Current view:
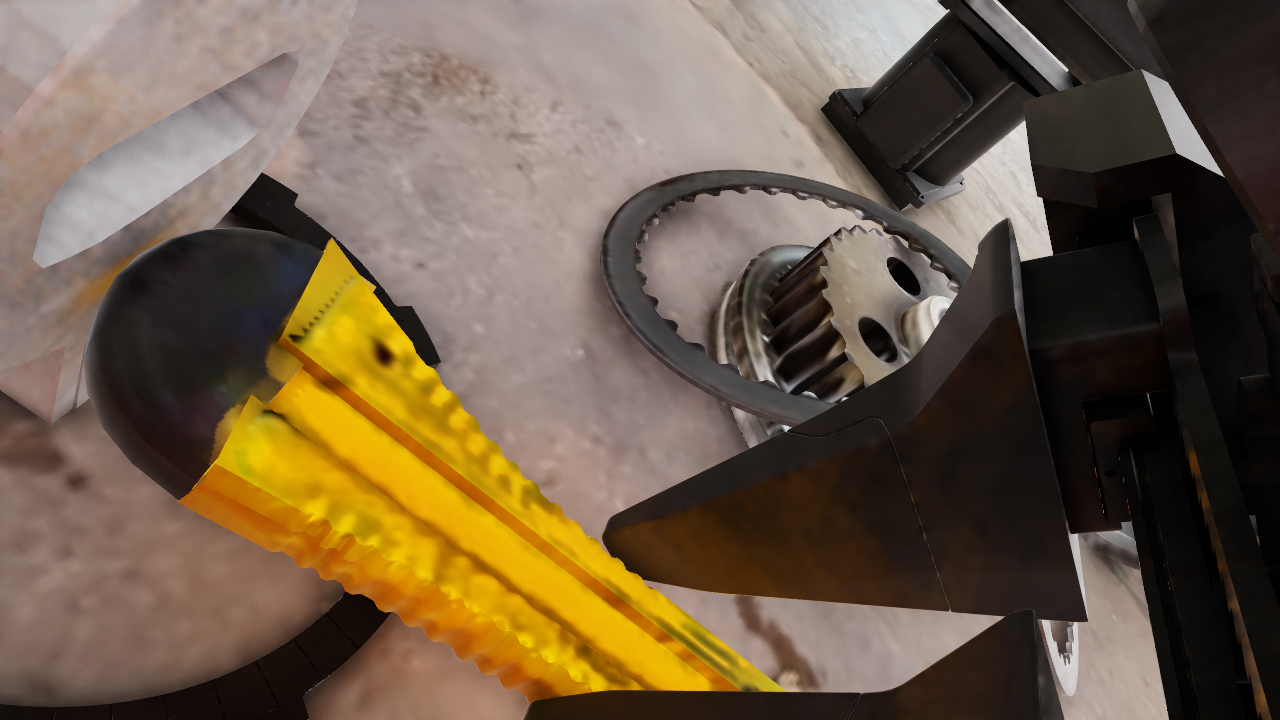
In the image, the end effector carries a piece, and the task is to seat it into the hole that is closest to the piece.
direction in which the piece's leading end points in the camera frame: [-0.74, -0.63, -0.23]
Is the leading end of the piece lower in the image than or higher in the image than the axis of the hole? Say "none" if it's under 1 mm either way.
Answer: lower
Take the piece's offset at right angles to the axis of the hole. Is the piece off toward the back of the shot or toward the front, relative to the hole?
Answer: Toward the back
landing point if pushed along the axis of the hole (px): (129, 264)
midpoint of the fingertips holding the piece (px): (576, 646)
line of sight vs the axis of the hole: 72°
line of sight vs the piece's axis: 77°
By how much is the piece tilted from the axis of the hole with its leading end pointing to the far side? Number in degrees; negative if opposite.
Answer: -3
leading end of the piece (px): (132, 266)
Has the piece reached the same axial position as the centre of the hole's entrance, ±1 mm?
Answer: yes
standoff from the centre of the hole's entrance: 0.5 mm
